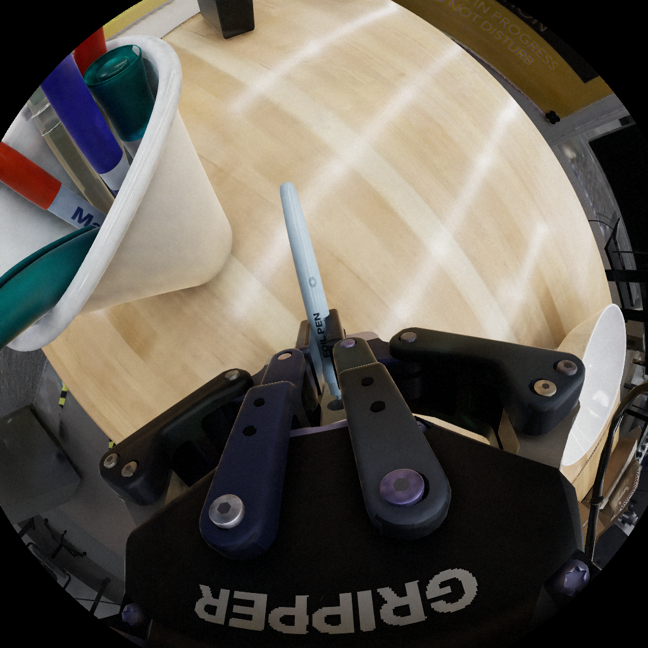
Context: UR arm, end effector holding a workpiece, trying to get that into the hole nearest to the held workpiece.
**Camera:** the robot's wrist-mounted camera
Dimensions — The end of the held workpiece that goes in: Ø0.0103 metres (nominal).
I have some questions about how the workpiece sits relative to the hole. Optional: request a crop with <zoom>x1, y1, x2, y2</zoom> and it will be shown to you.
<zoom>290, 340, 400, 450</zoom>
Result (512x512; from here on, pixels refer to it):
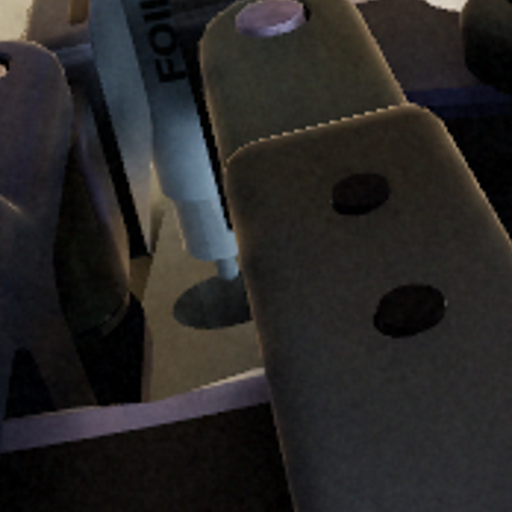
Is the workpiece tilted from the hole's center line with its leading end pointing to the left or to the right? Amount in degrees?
1 deg left
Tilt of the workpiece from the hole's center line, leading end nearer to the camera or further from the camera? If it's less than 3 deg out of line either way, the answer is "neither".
further
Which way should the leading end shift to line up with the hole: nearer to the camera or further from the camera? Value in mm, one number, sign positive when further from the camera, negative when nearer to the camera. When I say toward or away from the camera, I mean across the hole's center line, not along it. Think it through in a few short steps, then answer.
Leading end at [229, 278], hole at [230, 298]
Gap along the axis ≈ 4.4 mm
Pushed straight in, it lands at [237, 310]
Its miss has a component of 13.5 px nearer to the camera
Scale that way ≈ 3.77 px/mm
Offset = 13.5 / 3.77 = 3.6 mm
Final answer: +3.6
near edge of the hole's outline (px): [237, 325]
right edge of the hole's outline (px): [287, 282]
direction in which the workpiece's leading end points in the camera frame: [0.22, 0.92, 0.33]
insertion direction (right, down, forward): [0.25, 0.96, 0.15]
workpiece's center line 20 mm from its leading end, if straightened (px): [188, 123]
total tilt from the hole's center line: 10 deg
